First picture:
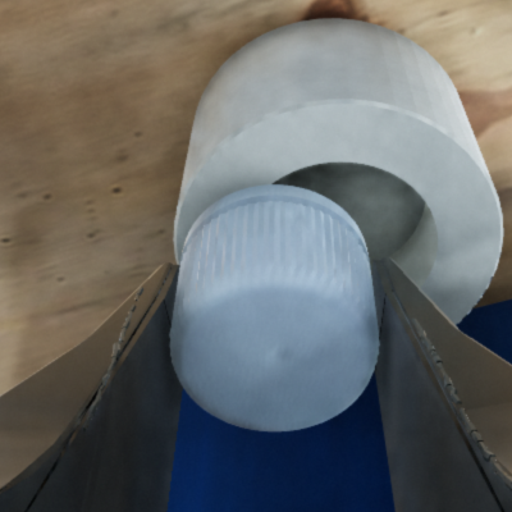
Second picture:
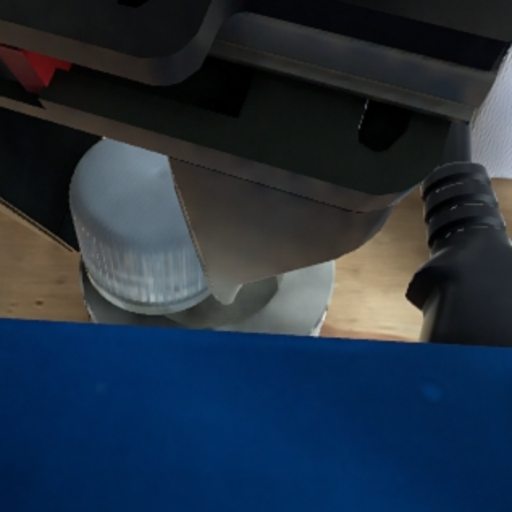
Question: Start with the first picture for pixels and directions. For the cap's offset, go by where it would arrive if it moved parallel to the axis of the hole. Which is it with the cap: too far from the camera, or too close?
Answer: Too far from the camera, 3 mm.

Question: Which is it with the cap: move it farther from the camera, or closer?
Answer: Move it closer to the camera, 3 mm.

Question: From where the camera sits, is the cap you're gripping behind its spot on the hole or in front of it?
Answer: Behind

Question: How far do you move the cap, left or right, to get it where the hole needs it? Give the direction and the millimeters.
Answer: 11 mm right

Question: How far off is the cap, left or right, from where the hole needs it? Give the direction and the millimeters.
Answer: 11 mm left
